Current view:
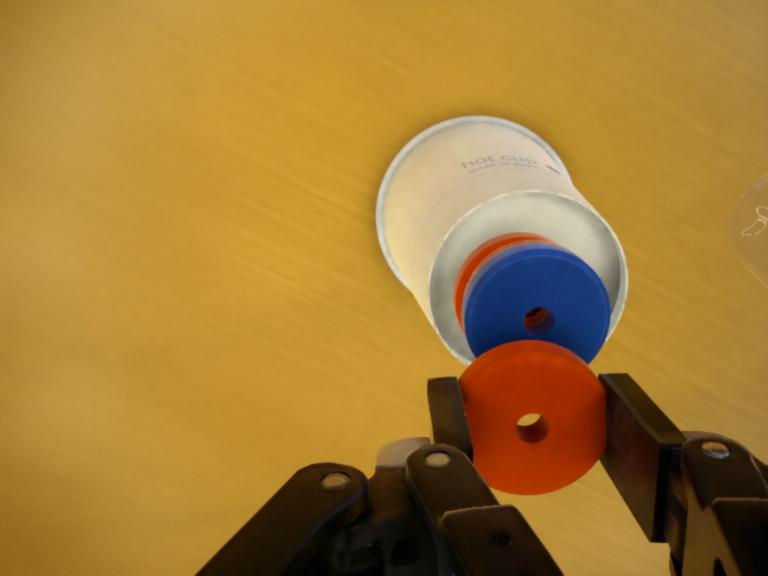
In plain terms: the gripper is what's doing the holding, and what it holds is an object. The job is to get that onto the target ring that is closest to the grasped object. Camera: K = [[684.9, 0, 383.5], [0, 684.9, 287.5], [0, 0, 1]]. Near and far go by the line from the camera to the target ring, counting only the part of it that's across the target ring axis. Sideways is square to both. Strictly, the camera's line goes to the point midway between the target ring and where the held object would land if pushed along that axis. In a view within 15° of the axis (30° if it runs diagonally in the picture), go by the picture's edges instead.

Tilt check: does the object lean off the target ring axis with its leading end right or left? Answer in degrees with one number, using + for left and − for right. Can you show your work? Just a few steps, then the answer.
Leading end at (524, 409)
10 mm back along its center line: (532, 429)
If it were straight, that would be at (533, 428)
The difference has a component of 0.5 px left
At about 4.34 px/mm, that's 0.5 / 4.34 = 0.1 mm
Its back end leans asin(0.1 / 10) = 1° that way, so its leading end points right
Answer: -1
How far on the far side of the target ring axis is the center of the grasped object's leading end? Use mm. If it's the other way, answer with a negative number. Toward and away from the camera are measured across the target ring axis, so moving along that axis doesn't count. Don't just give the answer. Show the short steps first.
Leading end at (524, 409), target ring at (539, 322)
Gap along the axis ≈ 11.7 mm
Pushed straight on, it lands at (514, 388)
Its miss has a component of 47.8 px farther from the camera
Scale that way ≈ 3.56 px/mm
Offset = 47.8 / 3.56 = 13.4 mm
Answer: 13.4
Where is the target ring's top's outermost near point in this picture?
(506, 260)
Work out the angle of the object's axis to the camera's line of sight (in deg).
29°
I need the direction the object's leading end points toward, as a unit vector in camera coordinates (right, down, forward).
[0.00, -0.30, 0.96]
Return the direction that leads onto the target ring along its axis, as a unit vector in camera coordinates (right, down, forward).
[-0.01, -0.29, 0.96]
